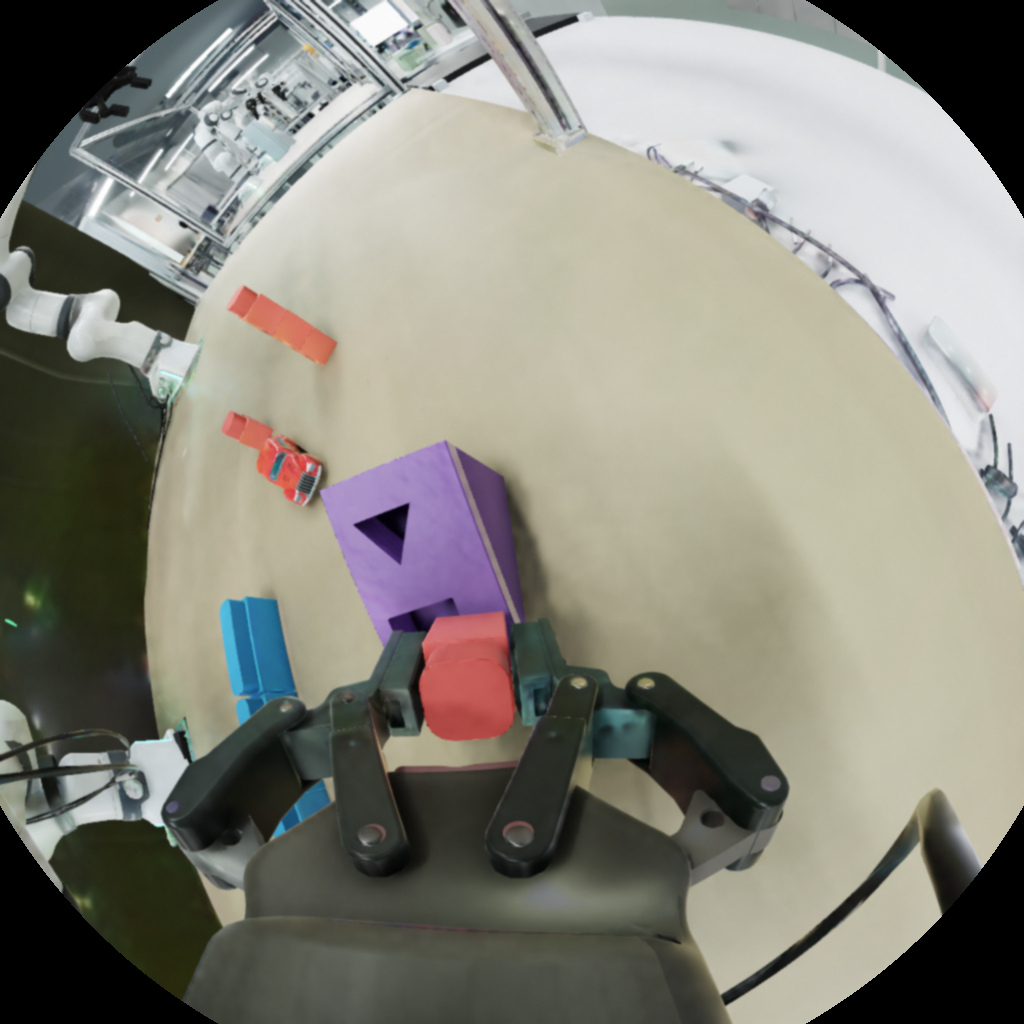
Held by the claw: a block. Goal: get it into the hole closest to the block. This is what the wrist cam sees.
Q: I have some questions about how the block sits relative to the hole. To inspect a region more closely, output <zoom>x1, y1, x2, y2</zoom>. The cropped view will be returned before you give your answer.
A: <zoom>340, 530, 620, 810</zoom>
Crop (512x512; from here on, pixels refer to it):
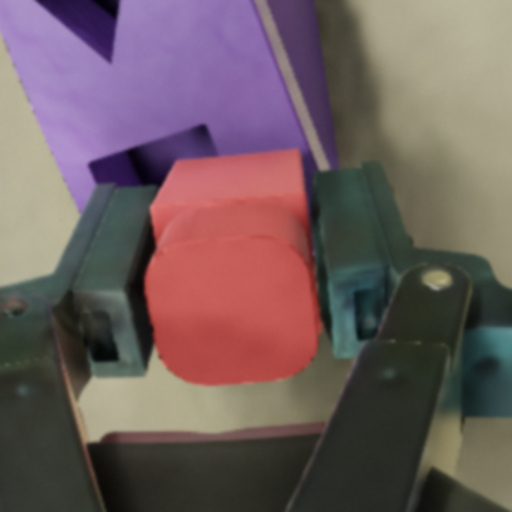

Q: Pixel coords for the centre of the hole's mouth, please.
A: (170, 201)

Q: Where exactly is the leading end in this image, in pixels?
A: (245, 215)

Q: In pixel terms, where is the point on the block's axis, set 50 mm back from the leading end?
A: (234, 296)

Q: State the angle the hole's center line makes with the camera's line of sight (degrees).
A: 25 deg

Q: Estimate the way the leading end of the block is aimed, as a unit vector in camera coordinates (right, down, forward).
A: [-0.05, 0.02, 1.00]

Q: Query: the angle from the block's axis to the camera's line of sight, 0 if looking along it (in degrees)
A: 18 deg

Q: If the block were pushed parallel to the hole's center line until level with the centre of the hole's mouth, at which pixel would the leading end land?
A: (245, 210)

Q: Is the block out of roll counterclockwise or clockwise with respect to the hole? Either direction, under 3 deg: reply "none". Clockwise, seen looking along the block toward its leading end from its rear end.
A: clockwise

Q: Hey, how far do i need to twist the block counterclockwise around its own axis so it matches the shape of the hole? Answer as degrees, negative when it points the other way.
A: 14

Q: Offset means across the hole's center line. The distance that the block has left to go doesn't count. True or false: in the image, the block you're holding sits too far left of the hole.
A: False

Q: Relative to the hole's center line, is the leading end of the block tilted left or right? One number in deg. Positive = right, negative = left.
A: 2

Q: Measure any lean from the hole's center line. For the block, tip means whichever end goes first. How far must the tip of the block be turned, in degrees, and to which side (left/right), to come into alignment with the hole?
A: 2 degrees, left

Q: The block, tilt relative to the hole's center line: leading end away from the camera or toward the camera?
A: away

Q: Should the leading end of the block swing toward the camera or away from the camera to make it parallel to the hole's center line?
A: toward
